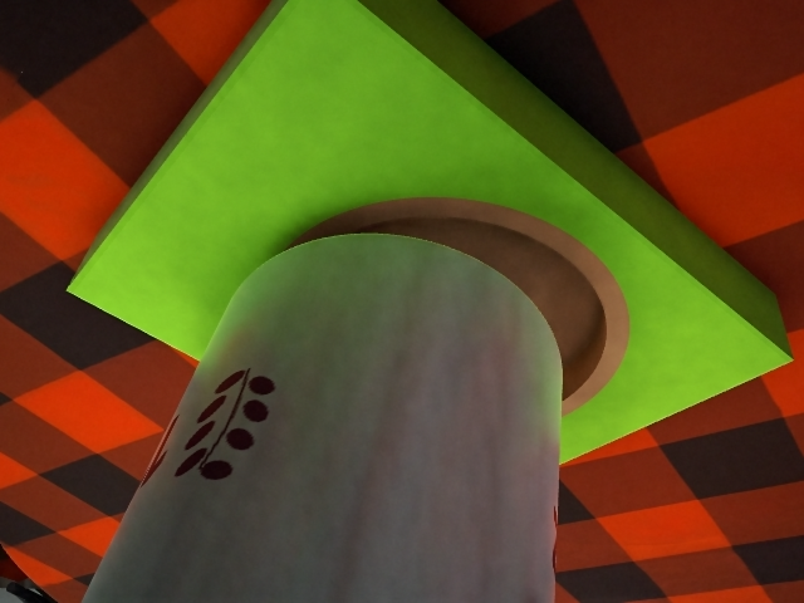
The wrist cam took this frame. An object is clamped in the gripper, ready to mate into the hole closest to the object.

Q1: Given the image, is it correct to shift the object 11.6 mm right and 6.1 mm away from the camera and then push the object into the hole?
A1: No. Swing the object's tail end 3 degrees right and 5 degrees away from the camera, pivoting on its leading end. Then make that move, and push it straight in.
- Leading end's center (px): x=389, y=363
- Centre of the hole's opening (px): x=439, y=338
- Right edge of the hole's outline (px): x=602, y=360
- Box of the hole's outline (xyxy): [280, 216, 606, 429]
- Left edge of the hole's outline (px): x=277, y=317
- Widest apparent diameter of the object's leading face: 332 px
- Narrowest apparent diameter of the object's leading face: 229 px
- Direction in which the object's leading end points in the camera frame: [0.16, -0.66, 0.73]
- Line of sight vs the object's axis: 47 degrees
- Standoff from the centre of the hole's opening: 14.7 mm
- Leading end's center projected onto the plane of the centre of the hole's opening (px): x=396, y=318
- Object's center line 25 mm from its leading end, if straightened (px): x=375, y=451
